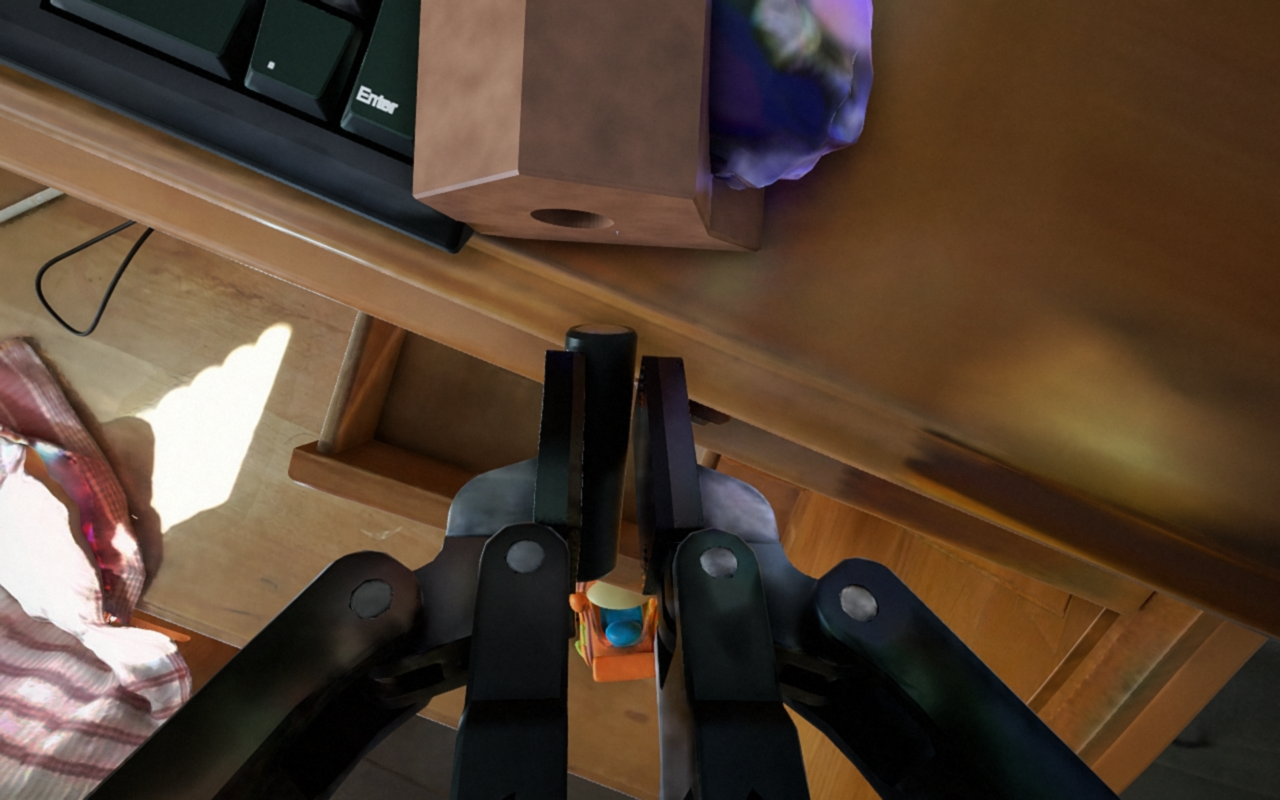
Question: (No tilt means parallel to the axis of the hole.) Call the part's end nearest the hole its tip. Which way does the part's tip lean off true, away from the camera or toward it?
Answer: Toward
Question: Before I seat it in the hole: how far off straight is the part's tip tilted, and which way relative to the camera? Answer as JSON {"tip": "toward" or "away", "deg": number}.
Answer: {"tip": "toward", "deg": 14}
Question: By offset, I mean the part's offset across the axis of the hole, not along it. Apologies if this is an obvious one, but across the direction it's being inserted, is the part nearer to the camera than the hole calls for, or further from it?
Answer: further
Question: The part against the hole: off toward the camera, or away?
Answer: away
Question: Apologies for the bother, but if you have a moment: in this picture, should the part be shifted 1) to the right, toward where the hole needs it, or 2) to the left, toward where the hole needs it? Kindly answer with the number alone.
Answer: 2
